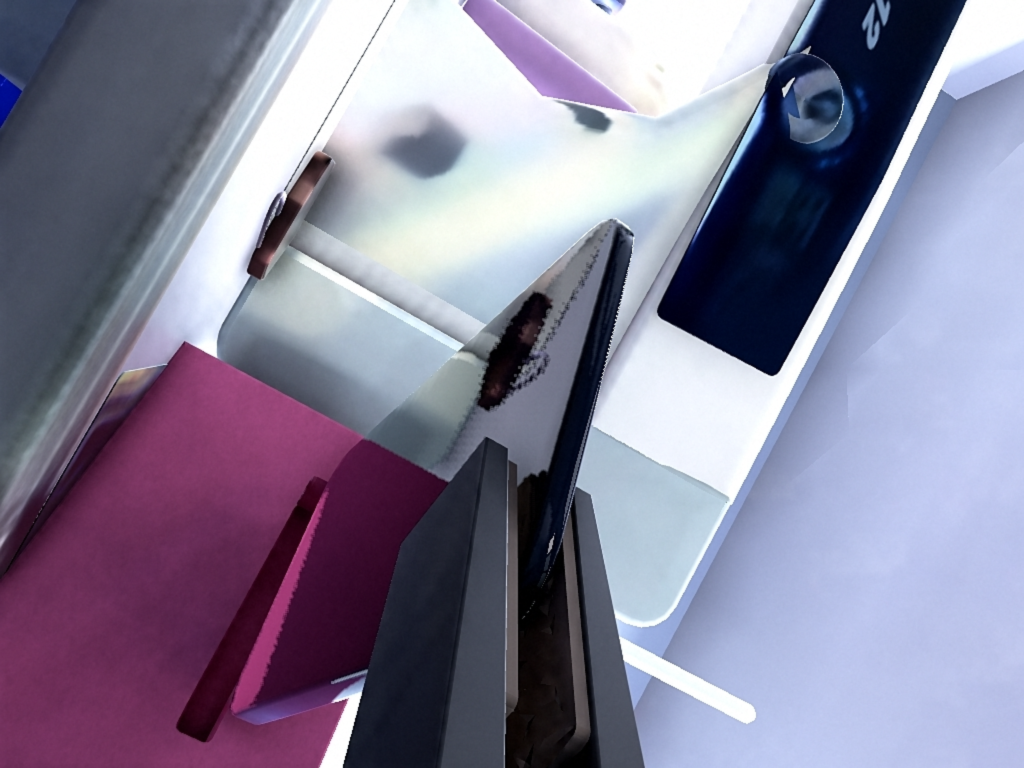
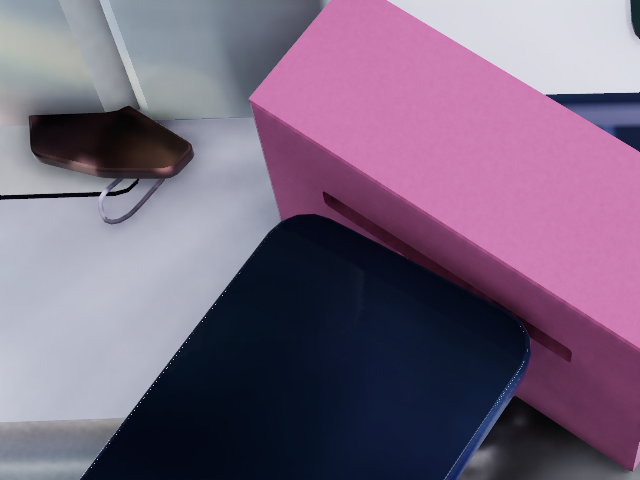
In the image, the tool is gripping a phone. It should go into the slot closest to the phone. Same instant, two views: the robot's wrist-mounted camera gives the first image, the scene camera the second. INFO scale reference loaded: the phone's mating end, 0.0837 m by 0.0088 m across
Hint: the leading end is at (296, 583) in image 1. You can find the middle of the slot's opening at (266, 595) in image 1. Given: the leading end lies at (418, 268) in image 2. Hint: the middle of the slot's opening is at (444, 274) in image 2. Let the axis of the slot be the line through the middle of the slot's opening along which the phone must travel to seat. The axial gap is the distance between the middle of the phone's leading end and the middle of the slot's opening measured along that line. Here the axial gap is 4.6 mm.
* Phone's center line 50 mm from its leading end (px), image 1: (355, 541)
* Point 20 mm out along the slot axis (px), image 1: (281, 573)
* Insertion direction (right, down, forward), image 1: [-0.43, 0.50, 0.75]
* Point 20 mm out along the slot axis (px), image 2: (402, 329)
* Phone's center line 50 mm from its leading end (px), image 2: (319, 407)
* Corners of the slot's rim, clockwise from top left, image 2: (321, 188), (572, 350), (570, 363), (325, 204)
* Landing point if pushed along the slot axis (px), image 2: (427, 256)
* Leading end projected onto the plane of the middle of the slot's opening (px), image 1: (292, 588)

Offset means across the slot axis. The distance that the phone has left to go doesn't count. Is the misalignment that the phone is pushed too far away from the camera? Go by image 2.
No

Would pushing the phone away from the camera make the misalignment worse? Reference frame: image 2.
No

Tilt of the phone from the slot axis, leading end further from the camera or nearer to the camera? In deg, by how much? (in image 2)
Further, 7°

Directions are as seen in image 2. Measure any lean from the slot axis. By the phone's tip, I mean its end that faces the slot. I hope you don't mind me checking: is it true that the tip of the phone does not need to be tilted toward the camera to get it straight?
No

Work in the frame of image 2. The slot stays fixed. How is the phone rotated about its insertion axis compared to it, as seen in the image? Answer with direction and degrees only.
counterclockwise 4 degrees

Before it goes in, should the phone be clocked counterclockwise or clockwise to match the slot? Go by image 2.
clockwise

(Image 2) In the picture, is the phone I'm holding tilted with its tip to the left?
Yes

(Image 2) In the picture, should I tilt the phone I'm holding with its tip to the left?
No

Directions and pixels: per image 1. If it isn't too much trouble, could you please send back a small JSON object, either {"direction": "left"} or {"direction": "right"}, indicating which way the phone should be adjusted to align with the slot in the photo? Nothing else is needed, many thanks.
{"direction": "left"}

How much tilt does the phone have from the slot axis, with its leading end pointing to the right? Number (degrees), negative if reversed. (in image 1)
-5

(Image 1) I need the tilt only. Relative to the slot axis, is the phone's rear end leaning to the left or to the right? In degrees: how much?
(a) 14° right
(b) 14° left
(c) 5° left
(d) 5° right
d
